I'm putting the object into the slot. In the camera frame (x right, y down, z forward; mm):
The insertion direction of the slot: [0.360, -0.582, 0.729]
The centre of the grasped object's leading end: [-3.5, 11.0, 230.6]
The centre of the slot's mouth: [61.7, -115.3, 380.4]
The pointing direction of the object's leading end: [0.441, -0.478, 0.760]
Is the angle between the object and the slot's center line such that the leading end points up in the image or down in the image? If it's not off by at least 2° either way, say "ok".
down
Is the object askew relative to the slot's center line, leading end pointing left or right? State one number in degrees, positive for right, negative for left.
5
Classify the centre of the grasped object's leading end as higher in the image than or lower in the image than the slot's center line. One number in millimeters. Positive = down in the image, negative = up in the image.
5.2
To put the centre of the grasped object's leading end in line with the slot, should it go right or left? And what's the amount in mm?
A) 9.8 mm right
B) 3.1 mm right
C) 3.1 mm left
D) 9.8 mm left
D
